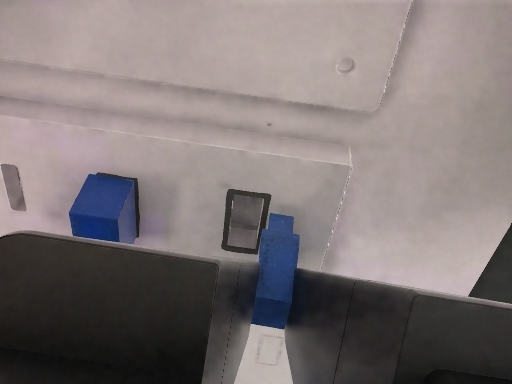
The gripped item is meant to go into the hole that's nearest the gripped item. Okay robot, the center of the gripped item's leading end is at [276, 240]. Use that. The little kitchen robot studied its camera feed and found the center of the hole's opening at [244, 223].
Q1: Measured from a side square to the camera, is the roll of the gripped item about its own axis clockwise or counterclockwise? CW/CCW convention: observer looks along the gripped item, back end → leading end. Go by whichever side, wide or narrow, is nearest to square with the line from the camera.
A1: clockwise

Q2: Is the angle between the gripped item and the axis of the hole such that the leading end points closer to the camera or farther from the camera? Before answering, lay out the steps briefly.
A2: Leading end at [276, 240]
20 mm back along its center line: [272, 294]
If it were straight, that would be at [272, 298]
The difference has a component of 4.3 px closer to the camera
At about 2.59 px/mm, that's 4.3 / 2.59 = 1.7 mm
Its back end leans asin(1.7 / 20) = 5° that way, so its leading end points farther from the camera
=> farther

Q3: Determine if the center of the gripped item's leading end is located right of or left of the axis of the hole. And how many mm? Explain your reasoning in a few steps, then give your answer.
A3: Leading end at [276, 240], hole at [244, 223]
Gap along the axis ≈ 3.8 mm
Pushed straight in, it lands at [277, 231]
Its miss has a component of 32.8 px right
Scale that way ≈ 3.56 px/mm
Offset = 32.8 / 3.56 = 9.2 mm
=> right, 9.2 mm

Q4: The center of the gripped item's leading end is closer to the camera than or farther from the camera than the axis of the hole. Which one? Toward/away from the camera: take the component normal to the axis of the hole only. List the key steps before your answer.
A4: Leading end at [276, 240], hole at [244, 223]
Gap along the axis ≈ 3.8 mm
Pushed straight in, it lands at [277, 231]
Its miss has a component of 3.8 px farther from the camera
Scale that way ≈ 2.56 px/mm
Offset = 3.8 / 2.56 = 1.5 mm
=> farther

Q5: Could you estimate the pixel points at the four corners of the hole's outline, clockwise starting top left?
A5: [233, 193], [264, 198], [255, 251], [226, 247]

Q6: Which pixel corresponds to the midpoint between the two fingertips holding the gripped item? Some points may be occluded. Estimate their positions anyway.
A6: [276, 279]

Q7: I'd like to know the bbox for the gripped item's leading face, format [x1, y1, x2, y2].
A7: [259, 212, 294, 267]

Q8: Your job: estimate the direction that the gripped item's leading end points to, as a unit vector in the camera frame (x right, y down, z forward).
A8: [0.08, -0.58, 0.81]

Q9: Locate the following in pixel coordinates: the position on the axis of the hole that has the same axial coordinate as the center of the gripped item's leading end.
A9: [243, 233]

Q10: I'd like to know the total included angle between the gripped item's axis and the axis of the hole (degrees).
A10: 5°
